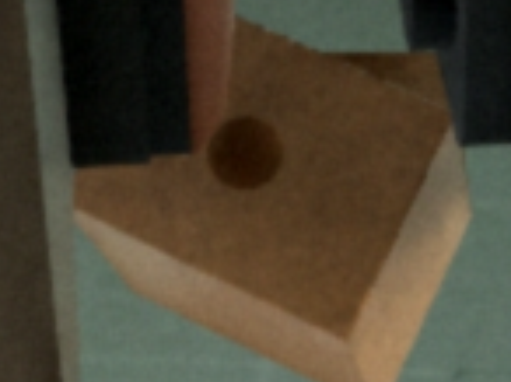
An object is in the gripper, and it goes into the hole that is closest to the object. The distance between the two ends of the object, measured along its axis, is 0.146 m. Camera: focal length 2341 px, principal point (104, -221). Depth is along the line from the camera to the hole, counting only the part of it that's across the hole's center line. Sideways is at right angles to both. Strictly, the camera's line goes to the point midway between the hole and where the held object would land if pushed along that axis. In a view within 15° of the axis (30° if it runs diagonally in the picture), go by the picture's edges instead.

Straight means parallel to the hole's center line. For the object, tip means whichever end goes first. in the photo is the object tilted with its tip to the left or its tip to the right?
left

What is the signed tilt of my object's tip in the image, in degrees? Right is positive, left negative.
-6.8°

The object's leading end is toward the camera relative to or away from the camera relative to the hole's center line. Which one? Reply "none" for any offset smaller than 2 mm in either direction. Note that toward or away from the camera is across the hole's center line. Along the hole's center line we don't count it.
none

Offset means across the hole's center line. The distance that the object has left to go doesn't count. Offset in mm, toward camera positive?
1 mm

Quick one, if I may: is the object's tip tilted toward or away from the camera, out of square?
Away

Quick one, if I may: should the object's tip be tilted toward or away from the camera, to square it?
Toward
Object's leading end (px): (189, 137)
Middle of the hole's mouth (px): (245, 153)
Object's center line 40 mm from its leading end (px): (188, 13)
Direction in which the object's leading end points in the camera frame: [0.04, 0.39, 0.92]
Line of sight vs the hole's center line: 16.0°
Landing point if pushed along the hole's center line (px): (212, 178)
